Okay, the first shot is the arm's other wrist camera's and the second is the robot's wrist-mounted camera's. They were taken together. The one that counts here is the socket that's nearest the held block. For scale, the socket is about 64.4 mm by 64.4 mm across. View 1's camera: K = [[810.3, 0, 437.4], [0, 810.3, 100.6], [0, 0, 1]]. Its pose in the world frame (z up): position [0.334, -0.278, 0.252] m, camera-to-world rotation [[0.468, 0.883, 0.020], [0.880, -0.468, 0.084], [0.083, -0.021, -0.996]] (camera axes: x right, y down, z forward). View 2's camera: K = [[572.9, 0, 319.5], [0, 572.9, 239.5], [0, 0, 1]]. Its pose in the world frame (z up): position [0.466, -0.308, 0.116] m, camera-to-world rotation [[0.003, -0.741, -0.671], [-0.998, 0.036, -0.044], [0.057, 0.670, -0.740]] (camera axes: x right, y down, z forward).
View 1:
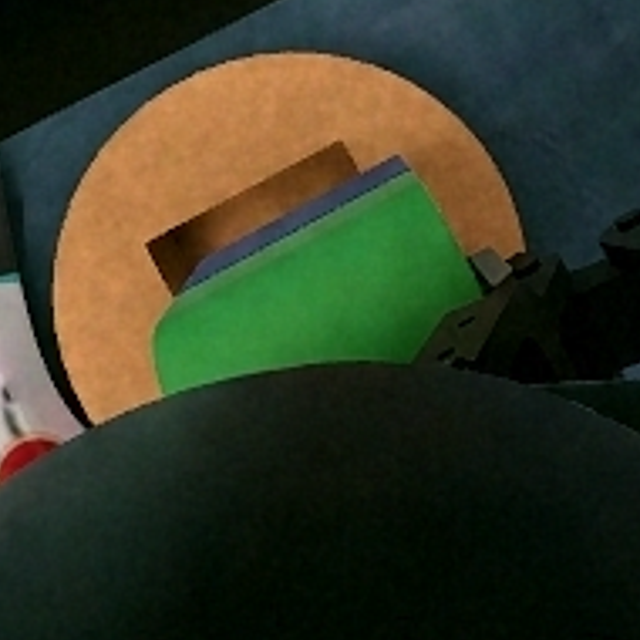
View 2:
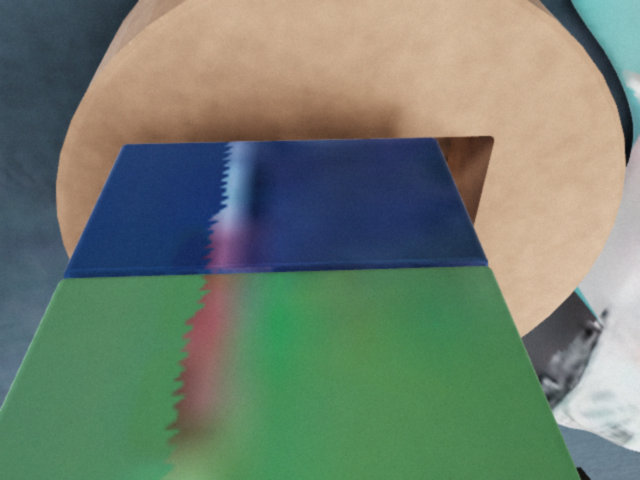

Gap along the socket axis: 12.4 mm
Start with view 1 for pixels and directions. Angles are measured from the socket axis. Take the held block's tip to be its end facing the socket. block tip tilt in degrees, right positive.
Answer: -2
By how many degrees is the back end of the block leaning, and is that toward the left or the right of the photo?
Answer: 2°, toward the right.
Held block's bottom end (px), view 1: [353, 299]
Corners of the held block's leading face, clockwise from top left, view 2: [120, 141], [437, 134], [407, 344], [172, 352]
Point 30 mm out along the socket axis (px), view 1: [285, 311]
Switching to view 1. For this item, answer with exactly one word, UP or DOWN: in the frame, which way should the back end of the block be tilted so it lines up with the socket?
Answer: UP
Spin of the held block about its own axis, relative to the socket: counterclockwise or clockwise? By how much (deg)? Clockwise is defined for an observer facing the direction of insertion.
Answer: 0°
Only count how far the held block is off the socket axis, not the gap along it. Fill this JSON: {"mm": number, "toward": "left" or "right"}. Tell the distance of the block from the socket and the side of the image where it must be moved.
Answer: {"mm": 17.1, "toward": "left"}
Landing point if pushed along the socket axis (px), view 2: [285, 223]
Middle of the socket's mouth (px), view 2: [344, 248]
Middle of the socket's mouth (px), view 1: [295, 287]
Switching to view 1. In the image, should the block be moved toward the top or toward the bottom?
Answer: Top
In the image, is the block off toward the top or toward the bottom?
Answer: Bottom
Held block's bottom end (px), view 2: [286, 258]
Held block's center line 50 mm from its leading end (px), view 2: [286, 463]
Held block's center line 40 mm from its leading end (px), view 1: [357, 347]
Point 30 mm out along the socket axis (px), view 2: [356, 343]
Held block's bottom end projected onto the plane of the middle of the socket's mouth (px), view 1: [354, 290]
